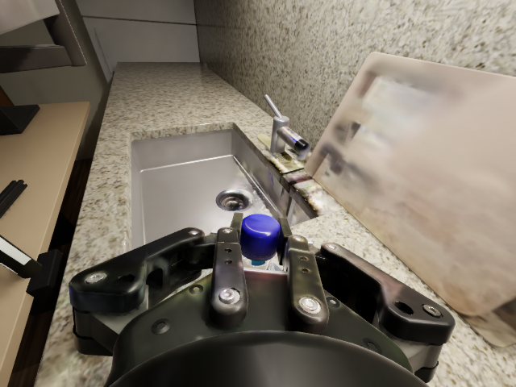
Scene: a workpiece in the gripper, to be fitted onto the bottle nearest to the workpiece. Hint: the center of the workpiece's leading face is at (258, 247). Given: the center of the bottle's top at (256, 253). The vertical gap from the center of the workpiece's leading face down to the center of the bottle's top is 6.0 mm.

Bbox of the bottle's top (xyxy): [240, 240, 272, 268]
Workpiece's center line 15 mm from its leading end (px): (259, 231)
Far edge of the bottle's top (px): (258, 240)
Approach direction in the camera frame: [-0.07, 0.75, 0.66]
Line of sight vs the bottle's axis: 32°
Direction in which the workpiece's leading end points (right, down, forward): [-0.09, 0.90, 0.43]
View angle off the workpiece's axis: 49°
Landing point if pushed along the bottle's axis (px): (257, 251)
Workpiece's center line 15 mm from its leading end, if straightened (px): (259, 235)

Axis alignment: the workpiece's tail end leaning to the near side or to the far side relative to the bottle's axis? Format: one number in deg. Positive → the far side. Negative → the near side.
16

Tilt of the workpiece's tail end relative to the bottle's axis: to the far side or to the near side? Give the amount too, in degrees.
16° to the far side

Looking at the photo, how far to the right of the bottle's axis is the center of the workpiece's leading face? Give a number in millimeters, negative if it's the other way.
1

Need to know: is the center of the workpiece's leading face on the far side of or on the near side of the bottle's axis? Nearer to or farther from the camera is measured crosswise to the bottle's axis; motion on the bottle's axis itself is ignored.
Far side
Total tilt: 16°
